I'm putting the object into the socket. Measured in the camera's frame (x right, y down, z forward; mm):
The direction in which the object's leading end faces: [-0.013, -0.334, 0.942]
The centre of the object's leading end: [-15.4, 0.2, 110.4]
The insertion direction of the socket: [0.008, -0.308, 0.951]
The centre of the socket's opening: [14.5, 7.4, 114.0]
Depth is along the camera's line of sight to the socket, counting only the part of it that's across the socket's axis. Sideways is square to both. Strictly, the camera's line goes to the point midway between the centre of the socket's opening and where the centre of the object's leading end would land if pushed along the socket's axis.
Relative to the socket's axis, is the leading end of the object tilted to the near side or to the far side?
Near side
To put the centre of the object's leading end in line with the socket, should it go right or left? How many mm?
30.2 mm right
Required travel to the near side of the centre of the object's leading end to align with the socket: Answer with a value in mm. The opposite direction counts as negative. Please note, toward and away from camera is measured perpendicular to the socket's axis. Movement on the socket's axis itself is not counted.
-7.0
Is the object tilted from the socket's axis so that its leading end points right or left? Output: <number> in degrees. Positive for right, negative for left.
-1
